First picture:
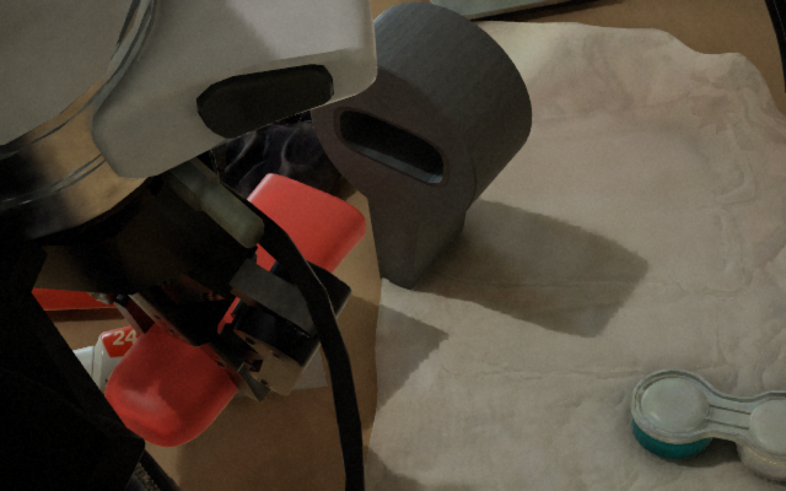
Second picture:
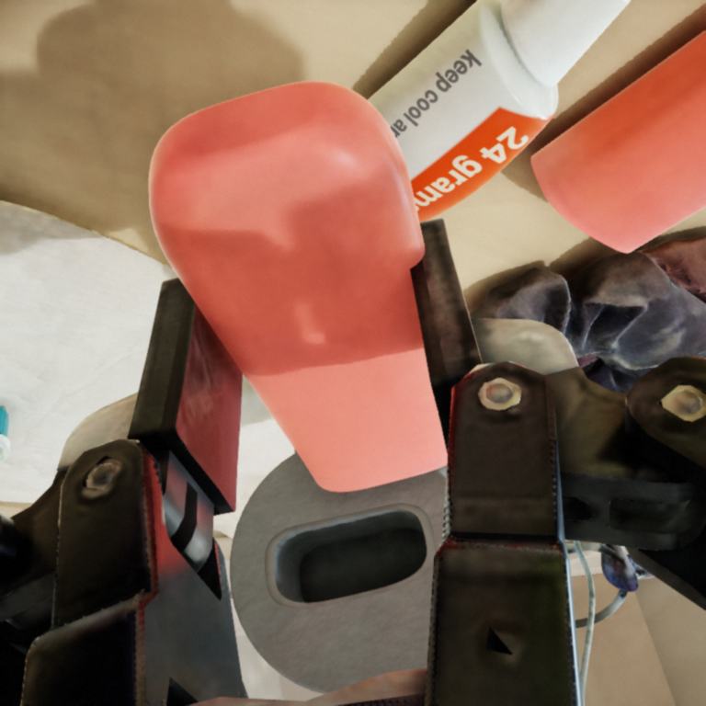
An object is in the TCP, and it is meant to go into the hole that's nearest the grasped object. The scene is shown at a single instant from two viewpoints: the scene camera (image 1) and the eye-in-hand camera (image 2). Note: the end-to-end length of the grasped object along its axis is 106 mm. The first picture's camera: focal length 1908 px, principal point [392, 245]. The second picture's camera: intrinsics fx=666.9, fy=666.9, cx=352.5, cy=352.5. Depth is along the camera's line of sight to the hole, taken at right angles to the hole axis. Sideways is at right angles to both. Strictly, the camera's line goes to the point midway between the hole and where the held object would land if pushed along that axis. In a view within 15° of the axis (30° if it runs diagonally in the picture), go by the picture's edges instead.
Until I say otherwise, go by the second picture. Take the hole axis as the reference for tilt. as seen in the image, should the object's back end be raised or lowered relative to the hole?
it should be lowered.

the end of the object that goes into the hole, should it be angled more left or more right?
left

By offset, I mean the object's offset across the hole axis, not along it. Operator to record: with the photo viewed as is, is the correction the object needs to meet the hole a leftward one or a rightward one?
Leftward

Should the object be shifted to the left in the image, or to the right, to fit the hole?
It should be shifted to the left.

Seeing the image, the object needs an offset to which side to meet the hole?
The left

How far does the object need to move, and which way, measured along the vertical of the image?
23.9 mm toward the bottom

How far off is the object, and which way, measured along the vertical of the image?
23.9 mm toward the top
